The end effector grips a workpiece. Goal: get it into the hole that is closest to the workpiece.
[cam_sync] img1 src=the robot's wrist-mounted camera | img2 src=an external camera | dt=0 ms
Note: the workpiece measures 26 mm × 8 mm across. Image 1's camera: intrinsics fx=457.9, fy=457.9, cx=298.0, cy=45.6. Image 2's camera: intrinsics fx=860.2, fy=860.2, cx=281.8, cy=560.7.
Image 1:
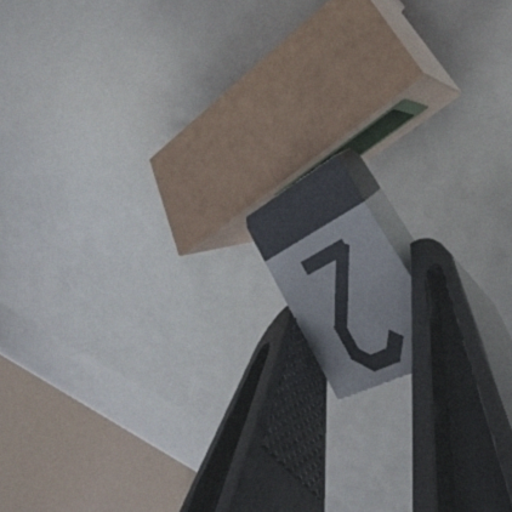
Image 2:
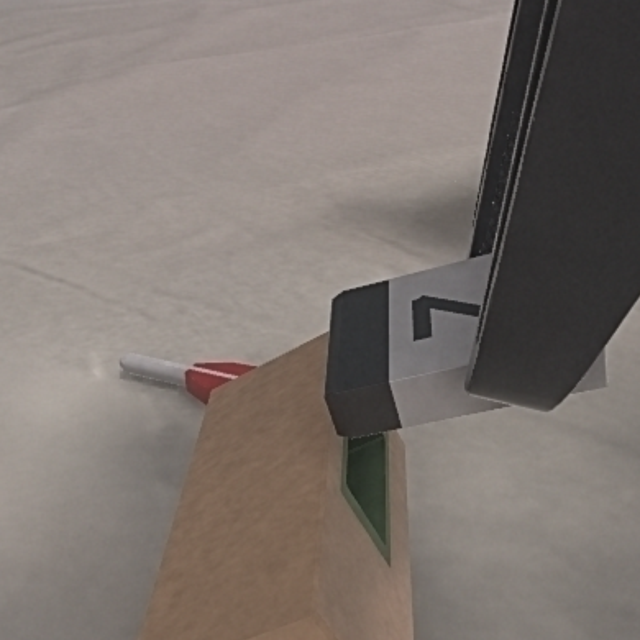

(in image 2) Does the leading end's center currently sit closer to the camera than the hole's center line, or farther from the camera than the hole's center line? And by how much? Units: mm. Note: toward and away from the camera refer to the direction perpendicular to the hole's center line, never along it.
14 mm closer
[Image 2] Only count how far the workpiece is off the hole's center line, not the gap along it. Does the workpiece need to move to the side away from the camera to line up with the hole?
Yes
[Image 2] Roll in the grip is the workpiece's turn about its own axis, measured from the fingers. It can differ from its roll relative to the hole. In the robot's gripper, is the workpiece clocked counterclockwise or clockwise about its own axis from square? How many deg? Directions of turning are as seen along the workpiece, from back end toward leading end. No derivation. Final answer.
6 deg counterclockwise
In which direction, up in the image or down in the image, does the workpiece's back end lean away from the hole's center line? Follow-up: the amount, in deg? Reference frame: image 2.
13 deg down
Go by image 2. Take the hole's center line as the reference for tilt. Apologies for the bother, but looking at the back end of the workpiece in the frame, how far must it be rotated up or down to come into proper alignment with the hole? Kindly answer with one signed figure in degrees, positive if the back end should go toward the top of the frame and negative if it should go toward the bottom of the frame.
+13°
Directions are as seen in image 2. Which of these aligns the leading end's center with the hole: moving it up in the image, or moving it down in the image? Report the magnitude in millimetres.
15 mm down
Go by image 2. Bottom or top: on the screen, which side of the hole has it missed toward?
top
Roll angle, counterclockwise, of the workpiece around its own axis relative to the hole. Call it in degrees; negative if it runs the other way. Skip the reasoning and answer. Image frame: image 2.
6
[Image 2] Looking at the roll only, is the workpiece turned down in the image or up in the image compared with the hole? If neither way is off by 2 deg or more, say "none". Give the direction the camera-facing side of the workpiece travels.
down
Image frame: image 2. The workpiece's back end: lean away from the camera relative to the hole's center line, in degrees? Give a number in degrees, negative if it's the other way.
4
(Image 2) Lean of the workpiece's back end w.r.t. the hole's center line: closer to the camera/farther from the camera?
farther
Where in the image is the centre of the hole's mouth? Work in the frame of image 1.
(351, 151)
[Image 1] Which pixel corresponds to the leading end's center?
(296, 183)
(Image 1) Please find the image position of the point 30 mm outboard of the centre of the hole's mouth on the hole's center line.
(425, 283)
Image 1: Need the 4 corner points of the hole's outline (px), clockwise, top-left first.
(286, 187), (393, 109), (415, 115), (316, 185)
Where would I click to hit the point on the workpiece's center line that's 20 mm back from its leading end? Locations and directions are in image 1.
(353, 281)
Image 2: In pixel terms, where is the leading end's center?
(333, 364)
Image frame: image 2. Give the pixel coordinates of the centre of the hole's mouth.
(367, 458)
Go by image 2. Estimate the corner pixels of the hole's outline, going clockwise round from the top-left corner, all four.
(350, 379), (384, 437), (386, 547), (345, 484)
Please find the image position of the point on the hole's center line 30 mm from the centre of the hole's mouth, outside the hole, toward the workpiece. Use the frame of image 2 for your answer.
(548, 380)
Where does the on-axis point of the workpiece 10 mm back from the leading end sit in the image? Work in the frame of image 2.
(402, 348)
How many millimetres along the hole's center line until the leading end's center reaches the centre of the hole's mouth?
5 mm
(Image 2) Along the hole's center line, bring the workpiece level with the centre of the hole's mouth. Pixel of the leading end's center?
(305, 377)
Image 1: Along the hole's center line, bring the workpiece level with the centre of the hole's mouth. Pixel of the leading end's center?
(286, 162)
